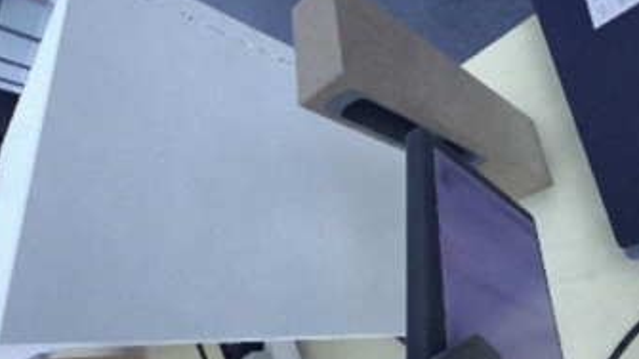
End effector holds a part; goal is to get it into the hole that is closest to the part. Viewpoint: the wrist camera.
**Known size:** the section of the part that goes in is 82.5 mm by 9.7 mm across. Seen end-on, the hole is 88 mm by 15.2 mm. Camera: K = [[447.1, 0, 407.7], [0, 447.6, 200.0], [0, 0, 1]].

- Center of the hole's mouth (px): (418, 138)
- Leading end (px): (476, 177)
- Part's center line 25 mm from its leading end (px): (482, 226)
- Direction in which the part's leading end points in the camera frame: [-0.01, -0.80, 0.60]
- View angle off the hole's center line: 59°
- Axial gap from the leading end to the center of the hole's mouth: 30.6 mm
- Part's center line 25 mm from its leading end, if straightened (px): (490, 232)
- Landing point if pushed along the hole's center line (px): (461, 117)

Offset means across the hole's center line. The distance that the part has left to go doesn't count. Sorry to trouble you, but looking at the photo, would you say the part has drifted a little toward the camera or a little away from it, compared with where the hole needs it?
toward

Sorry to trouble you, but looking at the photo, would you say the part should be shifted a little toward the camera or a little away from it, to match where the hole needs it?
away

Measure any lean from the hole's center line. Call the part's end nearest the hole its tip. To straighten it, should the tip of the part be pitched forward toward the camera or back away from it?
The tip should be pitched forward toward the camera.

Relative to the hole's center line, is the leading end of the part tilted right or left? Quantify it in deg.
6° right

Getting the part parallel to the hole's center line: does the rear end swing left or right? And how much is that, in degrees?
6° right
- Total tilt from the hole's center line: 16°
